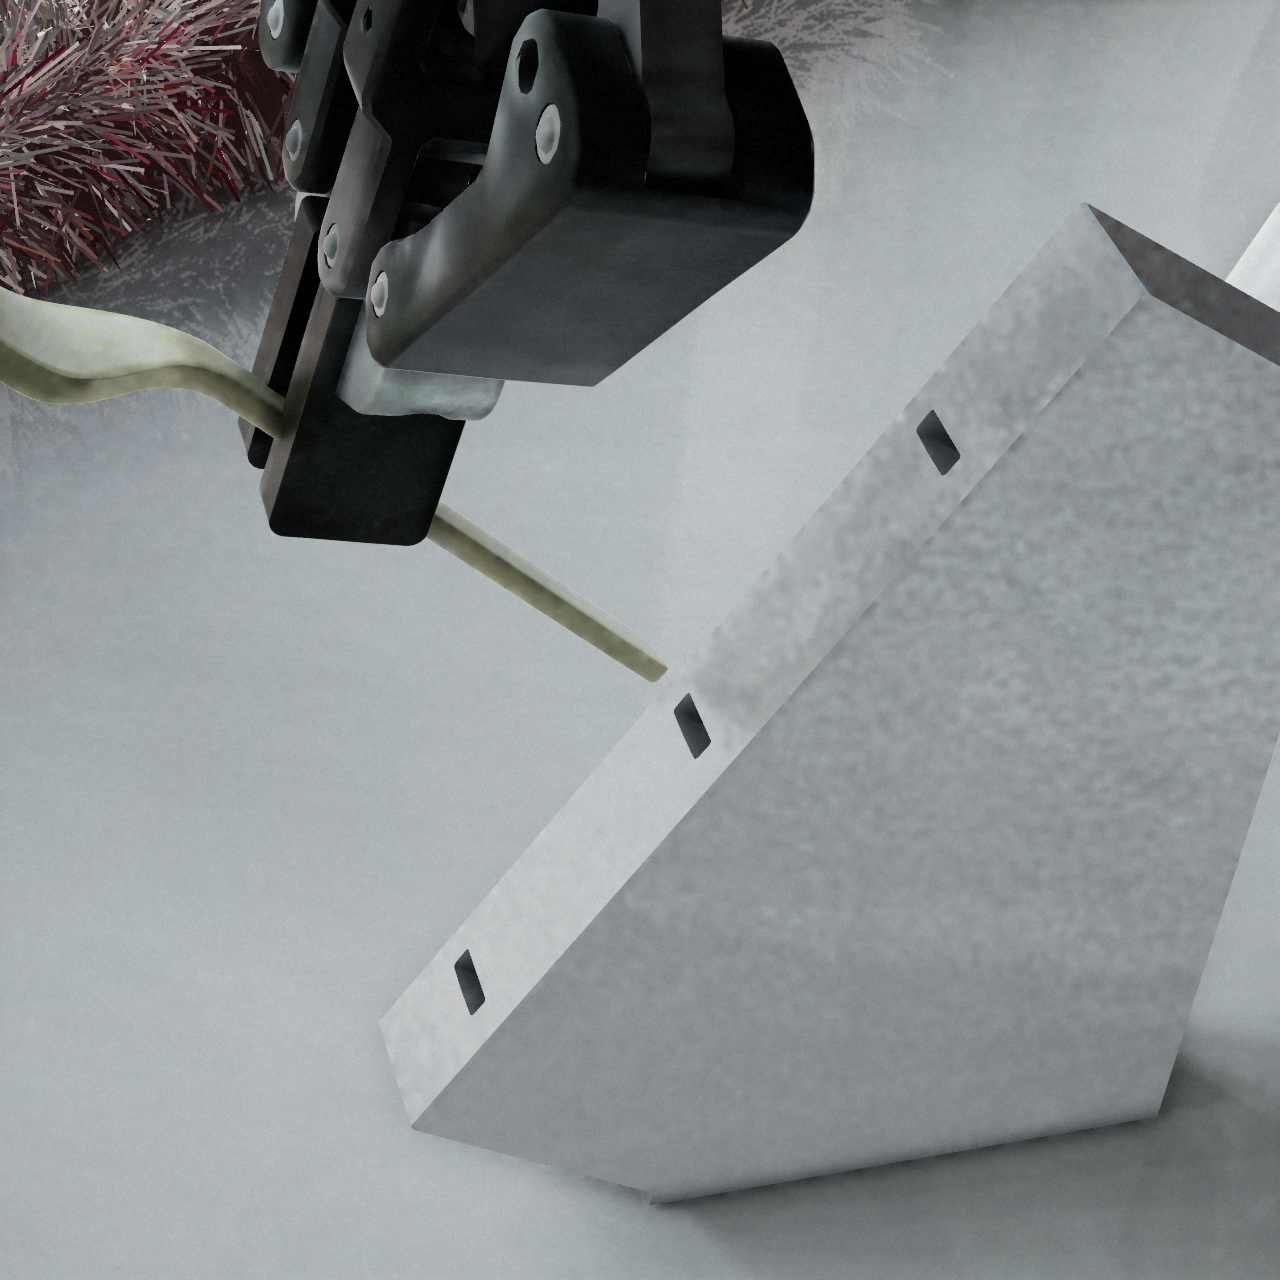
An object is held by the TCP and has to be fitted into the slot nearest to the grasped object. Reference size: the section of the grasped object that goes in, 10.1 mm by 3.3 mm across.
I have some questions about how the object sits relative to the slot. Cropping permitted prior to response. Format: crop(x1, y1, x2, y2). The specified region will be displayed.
crop(490, 510, 830, 850)
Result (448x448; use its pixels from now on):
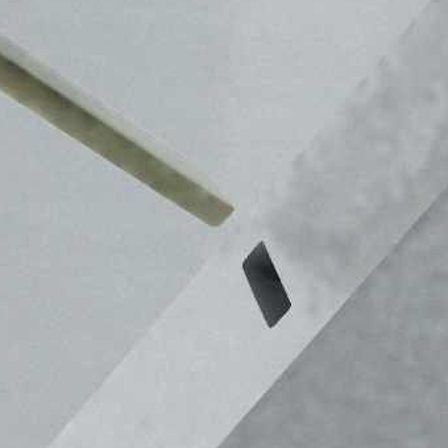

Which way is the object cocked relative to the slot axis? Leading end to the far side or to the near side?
Far side

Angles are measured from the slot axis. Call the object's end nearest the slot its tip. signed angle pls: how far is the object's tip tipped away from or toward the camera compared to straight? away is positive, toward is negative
+5°

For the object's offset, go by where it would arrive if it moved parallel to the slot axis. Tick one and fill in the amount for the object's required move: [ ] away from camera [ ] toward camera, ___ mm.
Toward camera, 1.9 mm

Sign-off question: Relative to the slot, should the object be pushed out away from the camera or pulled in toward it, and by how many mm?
In toward the camera, 1.9 mm

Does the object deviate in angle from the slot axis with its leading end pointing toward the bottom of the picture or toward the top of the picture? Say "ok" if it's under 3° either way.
Down

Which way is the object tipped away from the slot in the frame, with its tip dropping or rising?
dropping

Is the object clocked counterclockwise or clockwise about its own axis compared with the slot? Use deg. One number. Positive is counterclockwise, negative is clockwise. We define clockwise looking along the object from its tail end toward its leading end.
11

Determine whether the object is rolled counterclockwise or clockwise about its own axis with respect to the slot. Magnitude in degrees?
Counterclockwise, 11°

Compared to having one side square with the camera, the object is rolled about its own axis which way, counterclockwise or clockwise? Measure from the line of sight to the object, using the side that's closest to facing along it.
Clockwise

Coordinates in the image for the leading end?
[208, 199]

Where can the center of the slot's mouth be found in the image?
[265, 285]

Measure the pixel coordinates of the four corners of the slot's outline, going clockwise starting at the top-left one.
[262, 239], [292, 306], [269, 331], [240, 264]

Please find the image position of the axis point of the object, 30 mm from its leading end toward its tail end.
[21, 75]

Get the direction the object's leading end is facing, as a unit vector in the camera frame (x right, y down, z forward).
[0.64, 0.42, 0.64]

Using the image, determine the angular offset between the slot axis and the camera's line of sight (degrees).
53°

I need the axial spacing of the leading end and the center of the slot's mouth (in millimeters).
9.8 mm

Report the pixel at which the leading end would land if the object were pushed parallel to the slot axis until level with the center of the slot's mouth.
[277, 226]
